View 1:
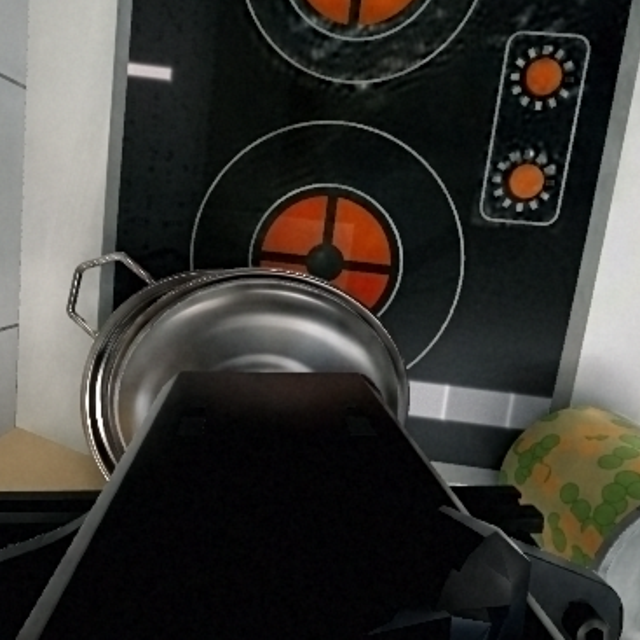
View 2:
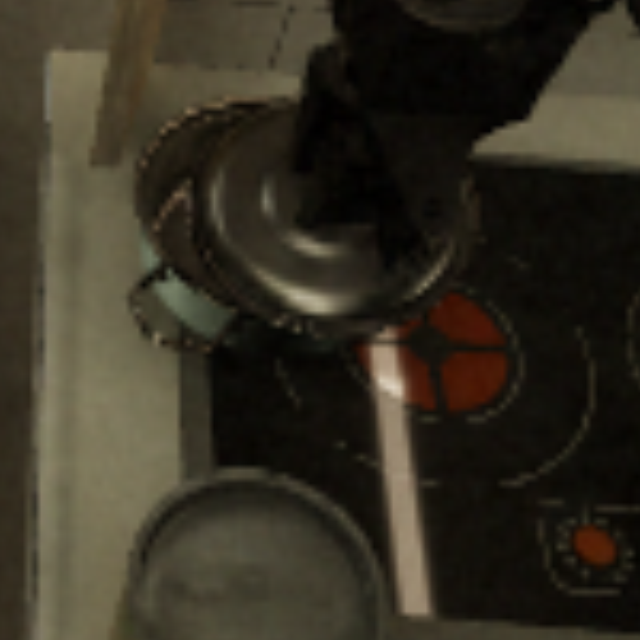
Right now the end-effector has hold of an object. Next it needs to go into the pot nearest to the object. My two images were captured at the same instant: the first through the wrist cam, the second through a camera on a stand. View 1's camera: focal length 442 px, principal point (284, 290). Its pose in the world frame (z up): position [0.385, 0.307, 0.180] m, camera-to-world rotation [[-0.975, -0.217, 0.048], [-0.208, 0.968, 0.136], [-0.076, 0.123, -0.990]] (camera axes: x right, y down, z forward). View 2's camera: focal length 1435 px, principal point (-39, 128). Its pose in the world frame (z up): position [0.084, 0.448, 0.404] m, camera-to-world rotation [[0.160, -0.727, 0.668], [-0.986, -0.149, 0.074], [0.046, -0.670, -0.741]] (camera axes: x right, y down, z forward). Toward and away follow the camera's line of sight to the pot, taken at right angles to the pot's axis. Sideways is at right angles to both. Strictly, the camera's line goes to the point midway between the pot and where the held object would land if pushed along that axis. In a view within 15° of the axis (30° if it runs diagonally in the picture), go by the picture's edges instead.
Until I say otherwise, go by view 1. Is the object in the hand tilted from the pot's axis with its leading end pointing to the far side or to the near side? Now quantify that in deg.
Near side, 9°
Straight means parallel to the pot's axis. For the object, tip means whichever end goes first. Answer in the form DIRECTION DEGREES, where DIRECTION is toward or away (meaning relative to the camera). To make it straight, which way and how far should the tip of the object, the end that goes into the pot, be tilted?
away 9
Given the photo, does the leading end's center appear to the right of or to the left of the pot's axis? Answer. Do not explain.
Right
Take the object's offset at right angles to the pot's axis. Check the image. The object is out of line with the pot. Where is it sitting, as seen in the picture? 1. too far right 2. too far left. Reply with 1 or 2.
1
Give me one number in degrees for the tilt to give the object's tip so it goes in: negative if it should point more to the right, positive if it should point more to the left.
-12°
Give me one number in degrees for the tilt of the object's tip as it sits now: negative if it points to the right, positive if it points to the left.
+12°
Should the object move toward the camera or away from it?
away
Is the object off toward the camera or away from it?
toward
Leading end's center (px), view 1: (260, 410)
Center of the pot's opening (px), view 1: (217, 413)
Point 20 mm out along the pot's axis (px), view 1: (203, 439)
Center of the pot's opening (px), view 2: (281, 202)
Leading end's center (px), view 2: (329, 209)
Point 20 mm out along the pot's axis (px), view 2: (293, 163)
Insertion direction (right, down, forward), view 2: [-0.05, 0.67, 0.74]
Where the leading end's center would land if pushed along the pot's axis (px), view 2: (317, 242)
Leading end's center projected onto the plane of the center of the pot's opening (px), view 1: (266, 390)
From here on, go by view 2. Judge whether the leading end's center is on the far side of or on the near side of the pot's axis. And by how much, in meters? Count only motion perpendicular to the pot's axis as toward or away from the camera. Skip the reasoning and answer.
Near side, 0.0116 m
